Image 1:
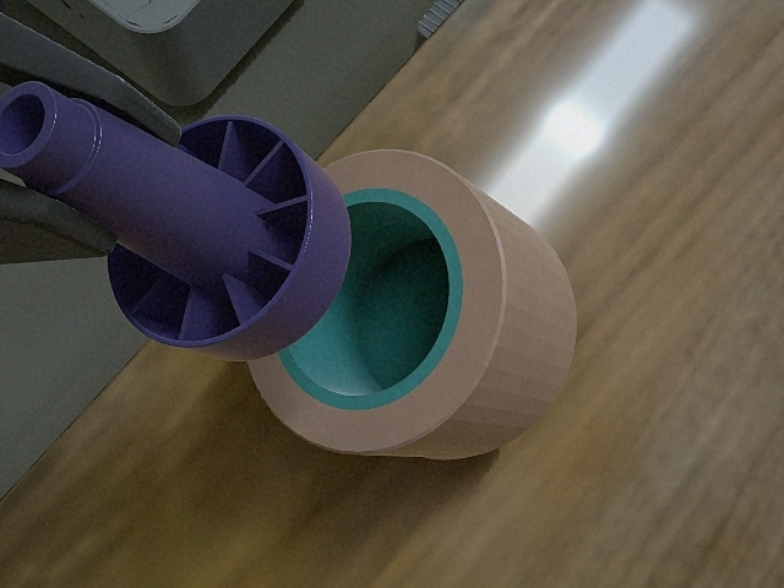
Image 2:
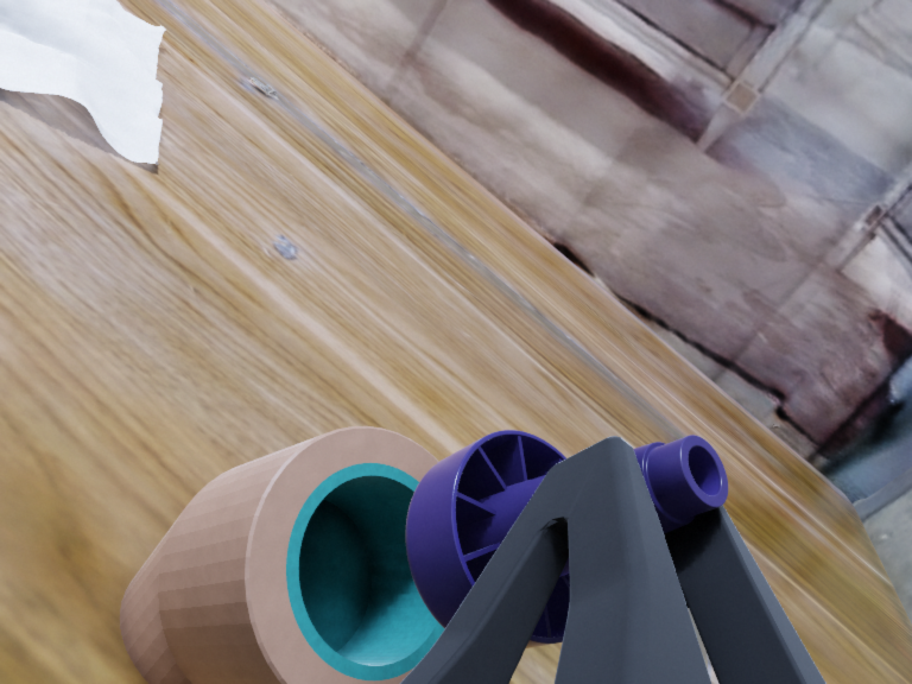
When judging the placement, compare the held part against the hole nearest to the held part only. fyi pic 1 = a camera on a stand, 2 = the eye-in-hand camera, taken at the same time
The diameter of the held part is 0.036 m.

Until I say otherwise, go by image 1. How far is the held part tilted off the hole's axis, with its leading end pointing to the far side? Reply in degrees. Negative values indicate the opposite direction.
5
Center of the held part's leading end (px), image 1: (259, 257)
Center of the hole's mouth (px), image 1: (360, 296)
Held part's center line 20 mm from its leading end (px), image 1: (185, 216)
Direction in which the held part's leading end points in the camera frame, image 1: [0.39, 0.25, 0.89]
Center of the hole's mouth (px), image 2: (379, 567)
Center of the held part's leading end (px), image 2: (478, 551)
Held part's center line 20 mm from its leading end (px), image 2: (554, 523)
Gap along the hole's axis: 3.2 cm
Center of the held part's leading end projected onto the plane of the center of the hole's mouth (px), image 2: (376, 565)
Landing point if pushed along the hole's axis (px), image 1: (361, 293)
